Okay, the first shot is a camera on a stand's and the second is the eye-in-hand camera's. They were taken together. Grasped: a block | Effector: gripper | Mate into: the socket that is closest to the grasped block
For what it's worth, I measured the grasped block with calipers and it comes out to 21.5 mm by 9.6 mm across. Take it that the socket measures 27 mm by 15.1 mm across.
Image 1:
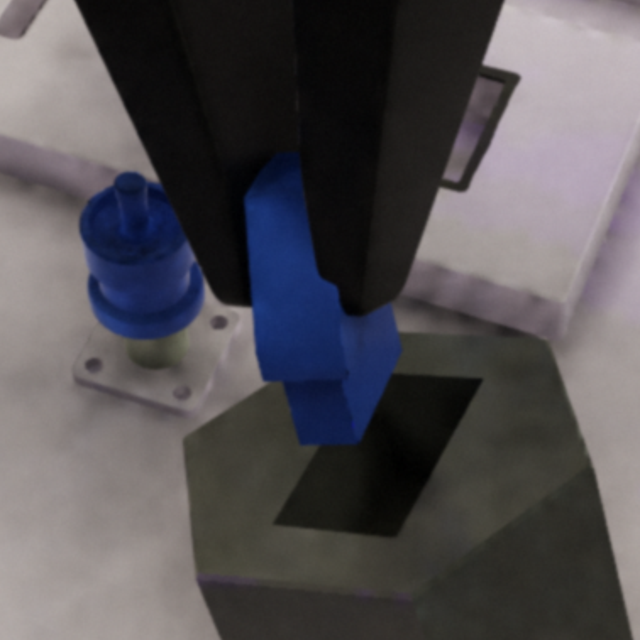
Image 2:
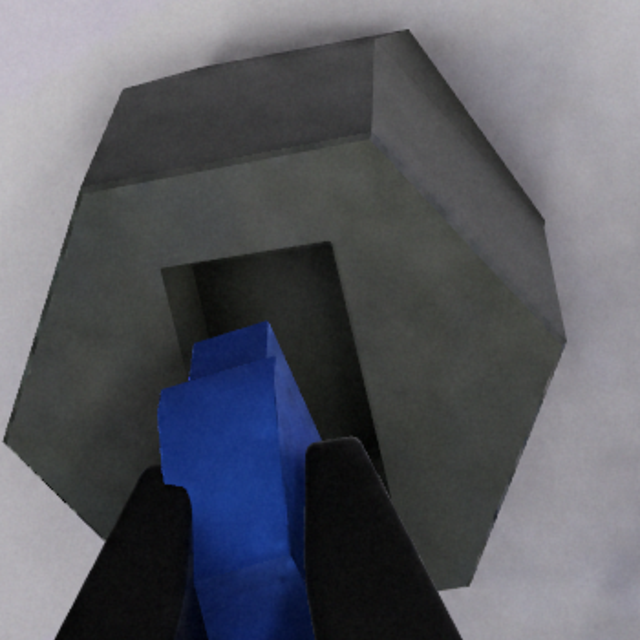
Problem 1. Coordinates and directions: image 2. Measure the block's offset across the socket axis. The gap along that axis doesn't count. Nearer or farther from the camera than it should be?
nearer
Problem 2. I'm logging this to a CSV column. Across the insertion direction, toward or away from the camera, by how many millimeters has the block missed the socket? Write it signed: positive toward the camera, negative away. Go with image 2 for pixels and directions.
1.5
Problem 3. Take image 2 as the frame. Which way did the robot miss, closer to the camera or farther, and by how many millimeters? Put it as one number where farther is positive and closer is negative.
-1.5 mm
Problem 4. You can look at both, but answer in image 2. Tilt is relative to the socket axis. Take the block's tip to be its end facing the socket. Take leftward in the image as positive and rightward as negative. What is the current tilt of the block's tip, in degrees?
2°
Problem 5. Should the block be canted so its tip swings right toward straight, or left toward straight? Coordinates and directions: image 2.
Right
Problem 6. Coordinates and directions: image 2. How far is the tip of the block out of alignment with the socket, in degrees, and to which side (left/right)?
2 degrees, left
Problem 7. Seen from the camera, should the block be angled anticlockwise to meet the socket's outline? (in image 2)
No
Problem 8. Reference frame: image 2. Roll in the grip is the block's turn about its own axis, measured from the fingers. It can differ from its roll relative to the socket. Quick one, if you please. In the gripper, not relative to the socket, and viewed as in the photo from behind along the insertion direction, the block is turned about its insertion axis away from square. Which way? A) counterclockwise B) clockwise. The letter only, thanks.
A
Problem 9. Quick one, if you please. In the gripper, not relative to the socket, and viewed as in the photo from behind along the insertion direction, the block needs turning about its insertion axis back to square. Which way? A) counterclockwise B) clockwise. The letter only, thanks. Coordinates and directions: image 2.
B
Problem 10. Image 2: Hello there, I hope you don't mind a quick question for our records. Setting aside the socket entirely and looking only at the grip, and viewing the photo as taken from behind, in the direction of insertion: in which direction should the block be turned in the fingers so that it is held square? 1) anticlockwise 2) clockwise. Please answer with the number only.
2
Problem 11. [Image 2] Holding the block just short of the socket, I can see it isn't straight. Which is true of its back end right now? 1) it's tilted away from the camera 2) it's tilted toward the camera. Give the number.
1
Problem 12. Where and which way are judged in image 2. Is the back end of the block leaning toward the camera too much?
No
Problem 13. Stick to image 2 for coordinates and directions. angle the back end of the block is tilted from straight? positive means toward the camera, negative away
-6°
